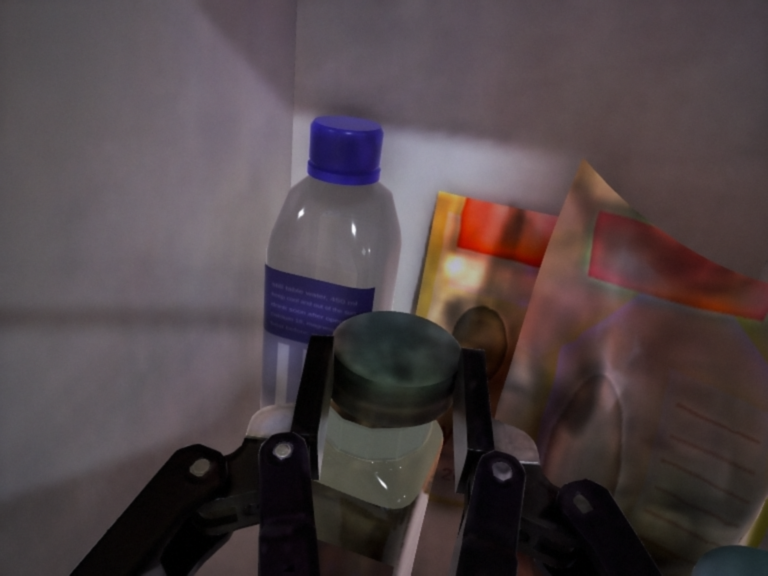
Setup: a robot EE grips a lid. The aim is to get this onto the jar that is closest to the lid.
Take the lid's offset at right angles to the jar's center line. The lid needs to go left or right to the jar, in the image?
Left
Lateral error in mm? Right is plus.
3.8 mm
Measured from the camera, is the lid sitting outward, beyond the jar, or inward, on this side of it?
Outward
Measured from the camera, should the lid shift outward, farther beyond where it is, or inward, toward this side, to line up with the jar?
Inward
